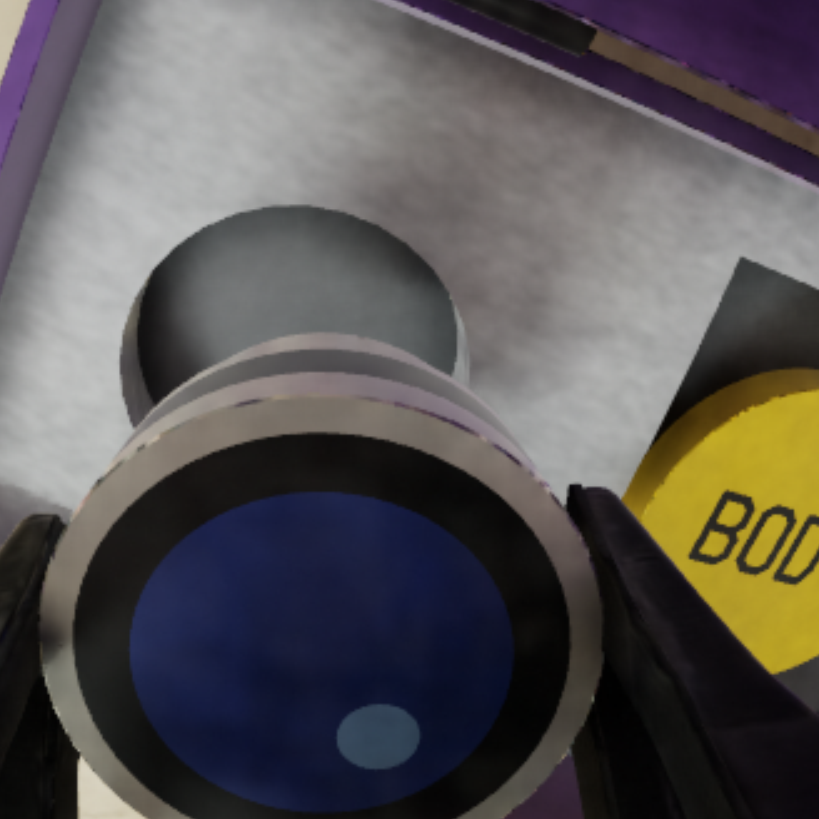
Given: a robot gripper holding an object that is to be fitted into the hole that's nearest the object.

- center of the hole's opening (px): x=293, y=378
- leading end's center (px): x=324, y=504
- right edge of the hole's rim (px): x=470, y=383
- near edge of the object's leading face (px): x=331, y=332
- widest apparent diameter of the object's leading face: 351 px
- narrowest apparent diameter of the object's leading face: 322 px
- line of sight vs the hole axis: 21 degrees
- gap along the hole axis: 28 mm
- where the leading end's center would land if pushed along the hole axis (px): x=323, y=423
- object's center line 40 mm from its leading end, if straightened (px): x=325, y=686
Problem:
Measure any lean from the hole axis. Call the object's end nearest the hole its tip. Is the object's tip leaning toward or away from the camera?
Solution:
It's leaning away from the camera.
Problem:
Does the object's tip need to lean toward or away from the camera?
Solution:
It needs to lean toward the camera.
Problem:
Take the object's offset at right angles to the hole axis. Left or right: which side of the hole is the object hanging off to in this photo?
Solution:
right
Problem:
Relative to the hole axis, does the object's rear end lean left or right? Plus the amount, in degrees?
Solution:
left, 1 degree
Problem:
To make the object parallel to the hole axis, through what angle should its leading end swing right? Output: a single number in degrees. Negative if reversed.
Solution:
-1
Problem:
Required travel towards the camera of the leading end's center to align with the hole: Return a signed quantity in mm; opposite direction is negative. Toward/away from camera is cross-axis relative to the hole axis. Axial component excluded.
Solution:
8
